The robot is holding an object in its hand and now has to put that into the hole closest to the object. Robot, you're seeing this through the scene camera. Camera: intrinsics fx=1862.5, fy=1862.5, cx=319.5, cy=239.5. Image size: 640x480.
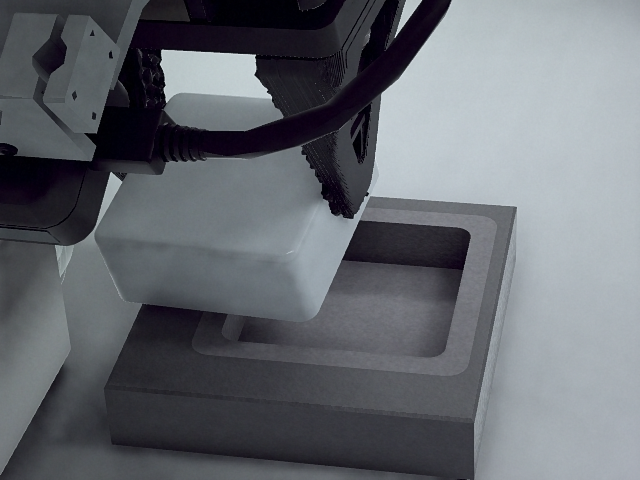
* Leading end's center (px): [251, 232]
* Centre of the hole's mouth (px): [350, 282]
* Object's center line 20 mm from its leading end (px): [232, 181]
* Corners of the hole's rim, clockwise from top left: [267, 213], [472, 228], [443, 359], [217, 339]
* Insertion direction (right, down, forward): [0.04, 0.82, 0.57]
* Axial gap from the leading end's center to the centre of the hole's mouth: 9.9 mm
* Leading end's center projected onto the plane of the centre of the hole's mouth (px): [253, 261]

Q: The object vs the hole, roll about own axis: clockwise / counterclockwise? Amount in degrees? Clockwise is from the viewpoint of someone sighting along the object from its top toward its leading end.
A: Clockwise, 10°

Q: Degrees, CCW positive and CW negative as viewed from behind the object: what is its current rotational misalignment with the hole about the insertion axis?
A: -10°

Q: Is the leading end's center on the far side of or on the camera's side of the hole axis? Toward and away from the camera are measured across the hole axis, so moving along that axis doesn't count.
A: Far side

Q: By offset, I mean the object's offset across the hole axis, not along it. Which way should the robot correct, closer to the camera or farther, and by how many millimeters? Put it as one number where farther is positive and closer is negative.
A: -12.5 mm

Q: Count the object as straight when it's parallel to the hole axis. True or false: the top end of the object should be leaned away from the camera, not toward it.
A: True

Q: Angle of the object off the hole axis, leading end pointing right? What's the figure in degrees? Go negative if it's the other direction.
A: 11

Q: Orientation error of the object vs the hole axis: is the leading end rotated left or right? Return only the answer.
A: Right

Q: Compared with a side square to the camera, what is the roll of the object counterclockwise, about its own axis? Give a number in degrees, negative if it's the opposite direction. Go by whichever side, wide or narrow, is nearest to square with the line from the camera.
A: -35
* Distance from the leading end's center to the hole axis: 29.1 mm
